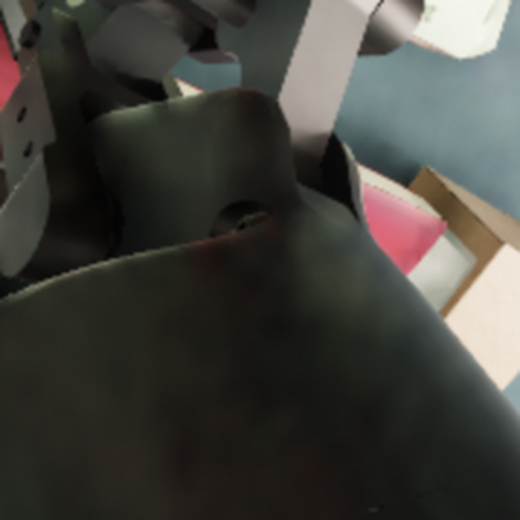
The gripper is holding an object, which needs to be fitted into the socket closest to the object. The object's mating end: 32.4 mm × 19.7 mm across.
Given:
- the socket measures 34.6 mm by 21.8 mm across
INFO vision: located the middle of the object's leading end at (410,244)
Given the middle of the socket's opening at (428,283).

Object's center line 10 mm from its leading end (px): (393,236)
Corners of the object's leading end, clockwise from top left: (424,197), (450,225), (396,291), (373,261)
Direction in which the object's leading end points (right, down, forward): [0.60, 0.27, 0.75]
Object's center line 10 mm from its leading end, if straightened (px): (392,235)
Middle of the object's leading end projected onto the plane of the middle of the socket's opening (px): (427,252)
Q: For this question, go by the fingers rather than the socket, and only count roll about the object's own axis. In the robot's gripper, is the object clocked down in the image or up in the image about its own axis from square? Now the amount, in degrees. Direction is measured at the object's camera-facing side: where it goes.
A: 0°
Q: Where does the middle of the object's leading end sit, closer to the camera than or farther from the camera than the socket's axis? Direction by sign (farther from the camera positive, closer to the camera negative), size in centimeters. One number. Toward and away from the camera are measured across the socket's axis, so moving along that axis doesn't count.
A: 0.76
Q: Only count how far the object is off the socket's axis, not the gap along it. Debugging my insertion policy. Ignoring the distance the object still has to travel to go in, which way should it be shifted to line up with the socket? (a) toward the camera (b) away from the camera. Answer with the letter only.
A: a
